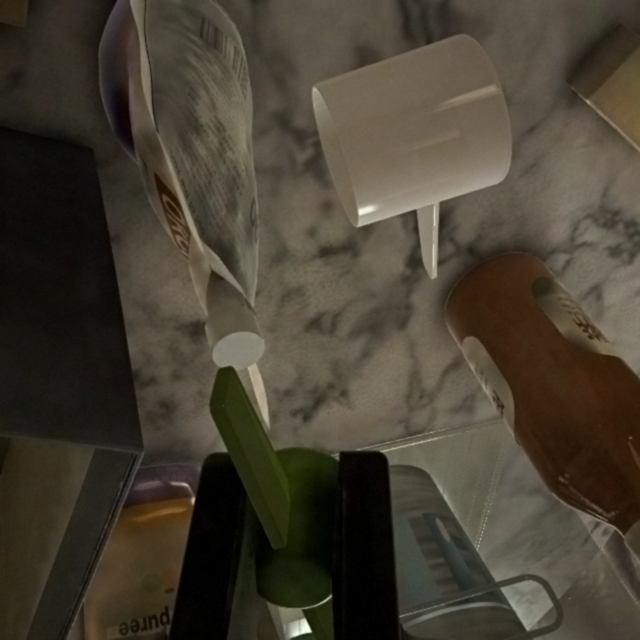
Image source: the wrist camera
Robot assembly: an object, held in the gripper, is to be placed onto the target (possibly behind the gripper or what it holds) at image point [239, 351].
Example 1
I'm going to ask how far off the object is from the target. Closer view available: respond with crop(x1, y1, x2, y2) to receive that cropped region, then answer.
crop(180, 280, 530, 630)
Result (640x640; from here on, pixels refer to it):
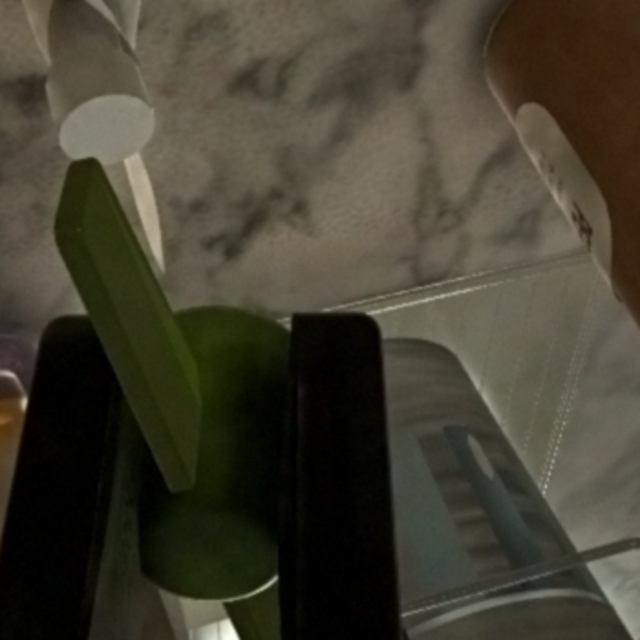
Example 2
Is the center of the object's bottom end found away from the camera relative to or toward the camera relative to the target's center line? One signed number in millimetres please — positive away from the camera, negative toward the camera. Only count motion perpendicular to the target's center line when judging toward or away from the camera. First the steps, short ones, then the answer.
Leading end at [219, 364], target at [107, 130]
Gap along the axis ≈ 26.9 mm
Pushed straight on, it lands at [151, 154]
Its miss has a component of 35.3 px away from the camera
Scale that way ≈ 6.75 px/mm
Offset = 35.3 / 6.75 = 5.2 mm
Answer: 5.2
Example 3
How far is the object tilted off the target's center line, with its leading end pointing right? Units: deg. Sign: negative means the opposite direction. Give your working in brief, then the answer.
Leading end at [219, 364]
20 mm back along its center line: [205, 551]
If it were straight, that would be at [284, 568]
The difference has a component of 70.9 px left
At about 12.84 px/mm, that's 70.9 / 12.84 = 5.5 mm
Its tail end leans asin(5.5 / 20) = 16° that way, so its leading end points right
Answer: 16
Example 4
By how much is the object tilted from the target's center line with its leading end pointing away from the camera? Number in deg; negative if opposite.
13
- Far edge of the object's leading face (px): [232, 431]
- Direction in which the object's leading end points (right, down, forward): [0.03, -0.55, 0.84]
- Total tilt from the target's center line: 21°
